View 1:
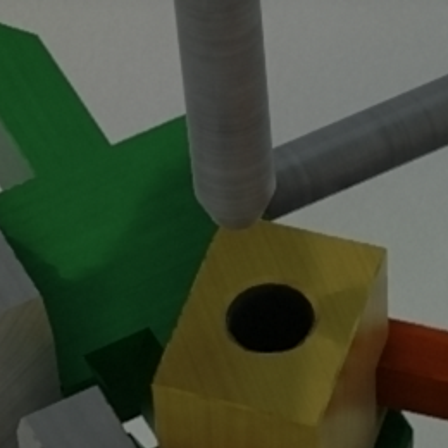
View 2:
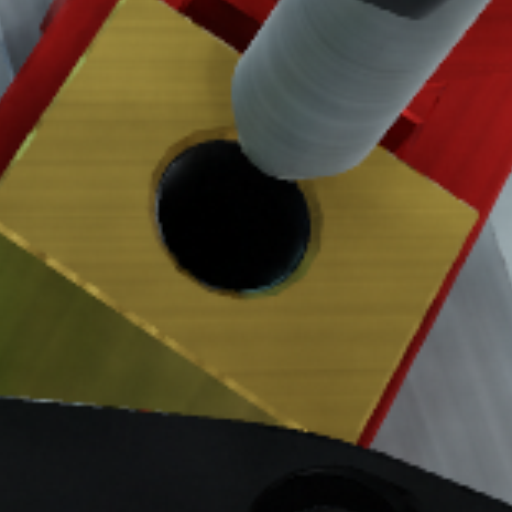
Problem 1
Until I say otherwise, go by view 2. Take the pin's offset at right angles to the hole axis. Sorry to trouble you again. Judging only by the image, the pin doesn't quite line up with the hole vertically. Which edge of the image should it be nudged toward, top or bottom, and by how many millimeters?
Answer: Top, 2.5 mm
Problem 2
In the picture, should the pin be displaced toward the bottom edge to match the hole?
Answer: No
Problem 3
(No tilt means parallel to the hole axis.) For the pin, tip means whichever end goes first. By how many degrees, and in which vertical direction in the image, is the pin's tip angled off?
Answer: 2° up
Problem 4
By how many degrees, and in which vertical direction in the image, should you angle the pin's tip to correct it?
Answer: 2° down
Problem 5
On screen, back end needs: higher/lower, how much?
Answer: Higher, 2°
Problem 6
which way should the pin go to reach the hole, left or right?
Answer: right
